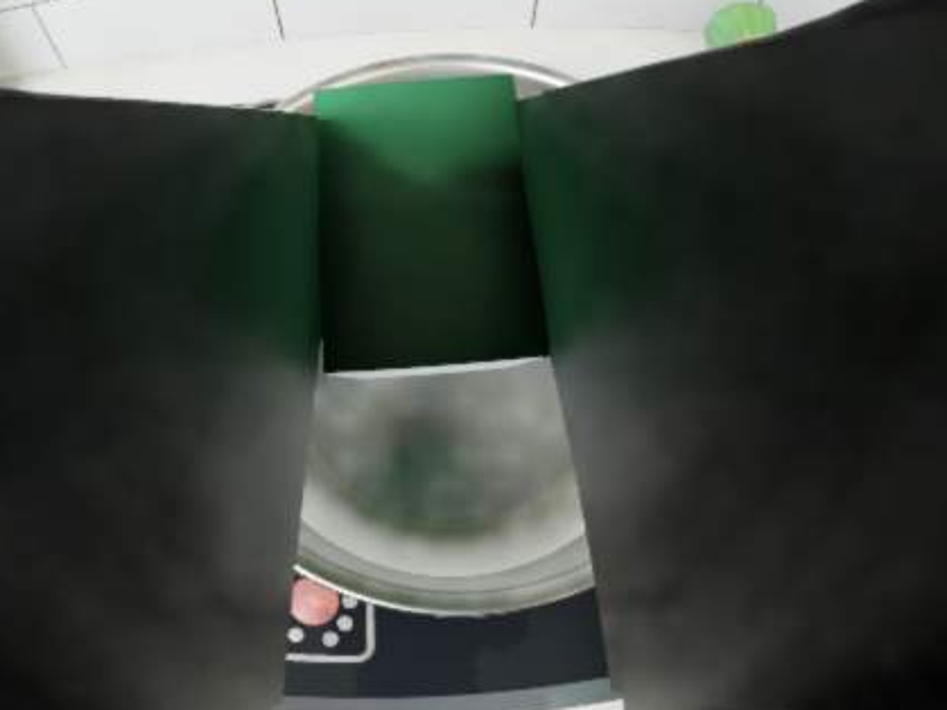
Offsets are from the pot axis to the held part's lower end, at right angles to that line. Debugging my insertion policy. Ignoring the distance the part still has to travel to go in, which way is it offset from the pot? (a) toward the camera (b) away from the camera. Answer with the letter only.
a
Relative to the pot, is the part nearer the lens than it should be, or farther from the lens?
Nearer
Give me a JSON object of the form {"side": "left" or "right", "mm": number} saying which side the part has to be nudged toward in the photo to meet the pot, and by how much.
{"side": "right", "mm": 7.0}
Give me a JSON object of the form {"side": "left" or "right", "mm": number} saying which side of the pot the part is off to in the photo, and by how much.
{"side": "left", "mm": 7.0}
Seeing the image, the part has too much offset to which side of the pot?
The left
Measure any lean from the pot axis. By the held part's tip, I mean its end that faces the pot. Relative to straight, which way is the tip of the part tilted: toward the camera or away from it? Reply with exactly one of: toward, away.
away
